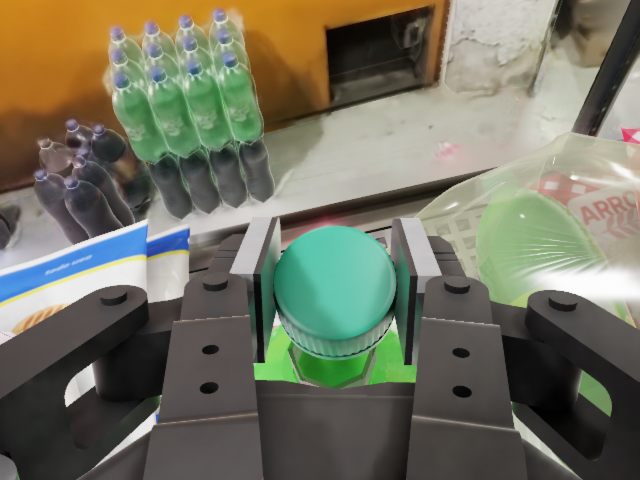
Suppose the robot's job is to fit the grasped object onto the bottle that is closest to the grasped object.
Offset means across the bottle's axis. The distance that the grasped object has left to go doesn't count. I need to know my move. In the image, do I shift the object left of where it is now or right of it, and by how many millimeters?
Left of it, 3 mm

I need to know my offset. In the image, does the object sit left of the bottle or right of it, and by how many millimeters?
Right of it, 3 mm

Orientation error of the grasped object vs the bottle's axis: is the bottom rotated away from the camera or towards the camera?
Away

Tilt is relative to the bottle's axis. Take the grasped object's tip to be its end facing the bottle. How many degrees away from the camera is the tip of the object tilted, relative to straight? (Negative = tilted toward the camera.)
6°

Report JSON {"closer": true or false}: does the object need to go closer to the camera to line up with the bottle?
{"closer": true}
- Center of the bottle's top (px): (332, 347)
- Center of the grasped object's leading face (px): (336, 302)
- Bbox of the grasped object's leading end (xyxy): [277, 249, 395, 360]
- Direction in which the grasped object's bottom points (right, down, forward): [0.05, 0.44, 0.90]
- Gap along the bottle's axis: 21 mm
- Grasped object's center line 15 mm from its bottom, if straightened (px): (333, 274)
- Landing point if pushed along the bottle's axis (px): (339, 334)
